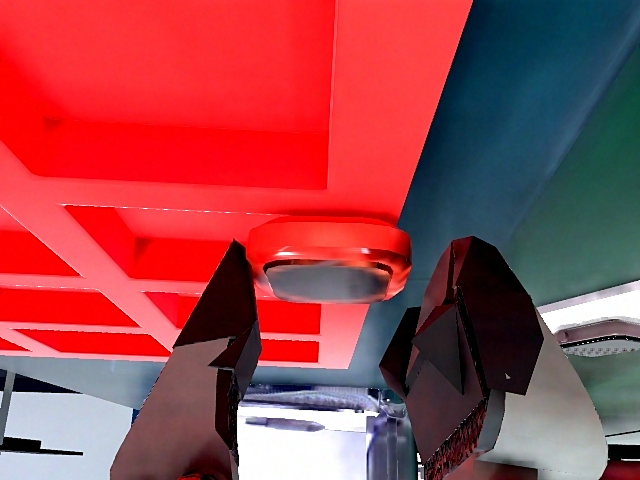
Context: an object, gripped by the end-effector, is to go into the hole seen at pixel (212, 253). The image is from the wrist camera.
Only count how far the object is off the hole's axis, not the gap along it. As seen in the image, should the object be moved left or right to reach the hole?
Left
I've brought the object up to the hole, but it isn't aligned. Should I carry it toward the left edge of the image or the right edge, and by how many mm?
The left edge, 25.7 mm
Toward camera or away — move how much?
15.5 mm away from the camera.
